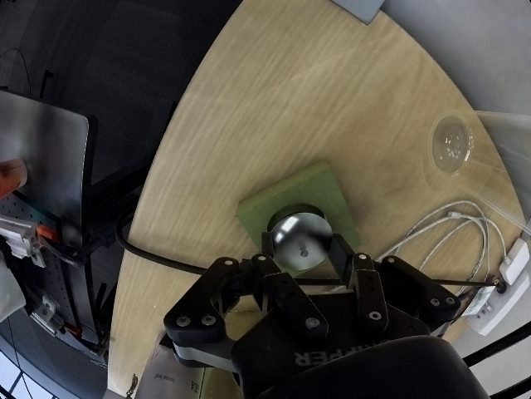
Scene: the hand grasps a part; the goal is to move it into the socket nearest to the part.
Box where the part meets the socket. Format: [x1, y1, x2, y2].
[250, 190, 370, 310]
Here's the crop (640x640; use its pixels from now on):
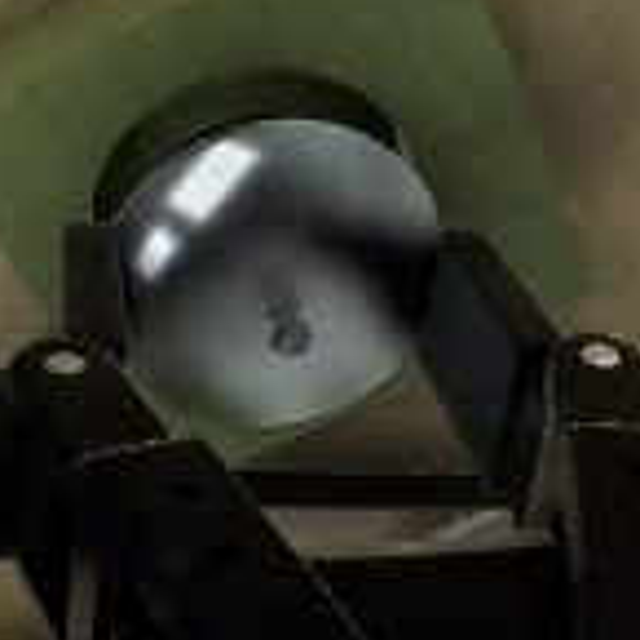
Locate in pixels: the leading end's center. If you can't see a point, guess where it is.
(266, 257)
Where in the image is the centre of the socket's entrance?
(257, 223)
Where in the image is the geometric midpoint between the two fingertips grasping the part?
(268, 278)
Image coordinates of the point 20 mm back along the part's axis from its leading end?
(289, 331)
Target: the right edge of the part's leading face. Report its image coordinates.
(414, 213)
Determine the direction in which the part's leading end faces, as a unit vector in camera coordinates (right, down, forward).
[-0.02, -0.34, 0.94]
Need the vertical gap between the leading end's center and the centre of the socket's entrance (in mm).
18.3 mm
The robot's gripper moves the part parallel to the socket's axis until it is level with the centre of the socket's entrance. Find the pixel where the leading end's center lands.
(250, 198)
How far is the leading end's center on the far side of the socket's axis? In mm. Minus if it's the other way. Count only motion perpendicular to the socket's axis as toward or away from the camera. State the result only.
-4.8
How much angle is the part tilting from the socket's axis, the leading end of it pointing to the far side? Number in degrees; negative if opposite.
1.2
